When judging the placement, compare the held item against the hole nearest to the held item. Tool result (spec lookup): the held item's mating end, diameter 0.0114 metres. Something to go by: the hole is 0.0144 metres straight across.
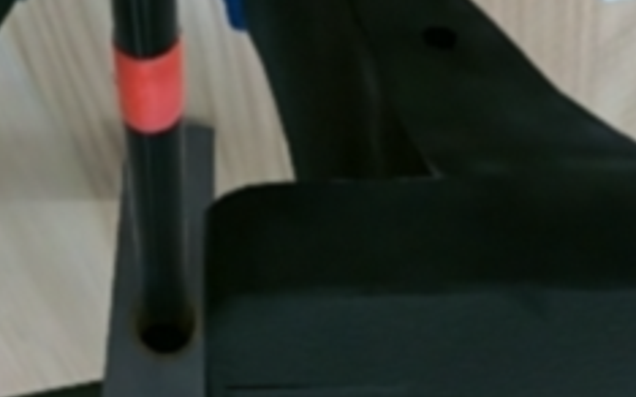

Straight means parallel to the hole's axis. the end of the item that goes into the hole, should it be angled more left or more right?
left

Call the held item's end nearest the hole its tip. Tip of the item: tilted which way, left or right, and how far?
4° to the right

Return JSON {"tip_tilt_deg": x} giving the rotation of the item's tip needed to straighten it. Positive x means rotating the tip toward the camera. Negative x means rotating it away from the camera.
{"tip_tilt_deg": 4}

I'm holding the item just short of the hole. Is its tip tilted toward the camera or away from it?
Away from the camera.

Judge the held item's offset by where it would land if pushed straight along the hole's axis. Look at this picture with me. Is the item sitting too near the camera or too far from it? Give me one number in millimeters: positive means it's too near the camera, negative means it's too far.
-3.8 mm

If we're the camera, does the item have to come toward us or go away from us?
toward us
